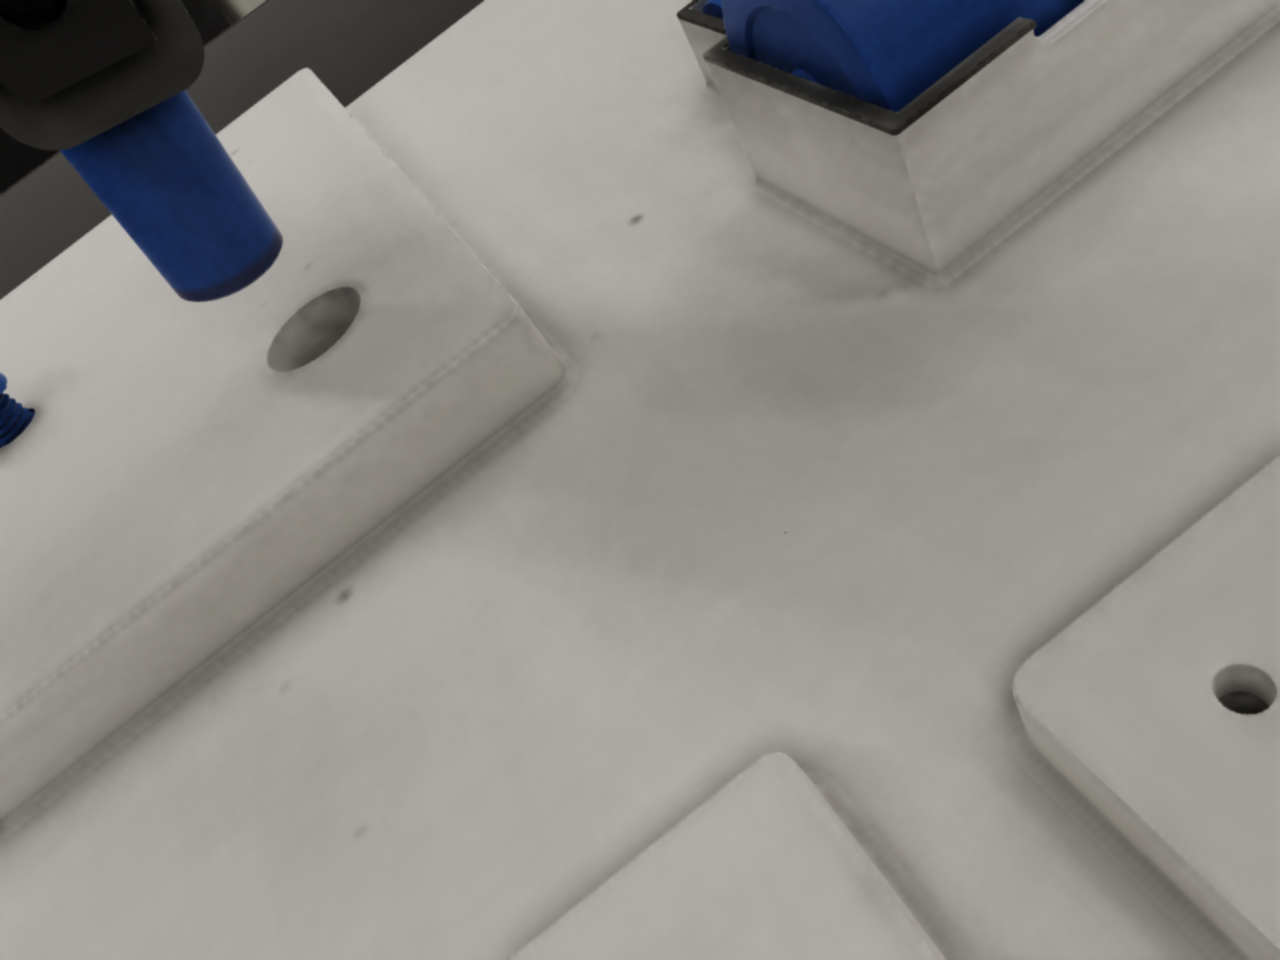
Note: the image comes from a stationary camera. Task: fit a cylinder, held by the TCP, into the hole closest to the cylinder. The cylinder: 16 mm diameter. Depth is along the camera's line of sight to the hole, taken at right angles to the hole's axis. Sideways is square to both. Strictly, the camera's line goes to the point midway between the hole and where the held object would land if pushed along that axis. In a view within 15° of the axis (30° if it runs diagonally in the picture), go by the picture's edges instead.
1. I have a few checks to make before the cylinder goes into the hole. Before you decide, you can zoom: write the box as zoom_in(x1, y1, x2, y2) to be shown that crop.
zoom_in(10, 30, 480, 500)
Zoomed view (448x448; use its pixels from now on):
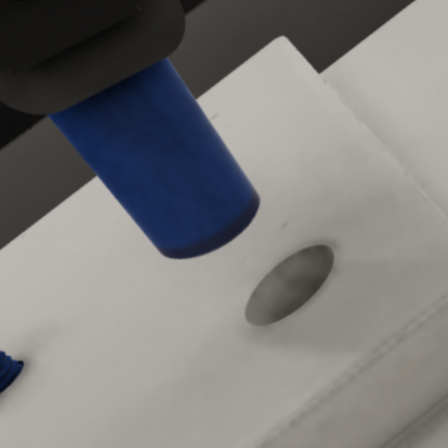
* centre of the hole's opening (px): (288, 283)
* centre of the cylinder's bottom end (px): (211, 224)
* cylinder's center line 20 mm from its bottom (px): (118, 99)
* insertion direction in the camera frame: [0.44, 0.58, 0.69]
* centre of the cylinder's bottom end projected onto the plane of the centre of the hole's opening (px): (278, 291)
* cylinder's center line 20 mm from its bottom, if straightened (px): (95, 108)
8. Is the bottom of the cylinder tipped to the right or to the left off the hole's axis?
left
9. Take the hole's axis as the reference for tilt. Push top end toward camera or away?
away
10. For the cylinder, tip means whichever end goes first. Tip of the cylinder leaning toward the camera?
No
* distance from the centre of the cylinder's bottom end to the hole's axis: 2 mm
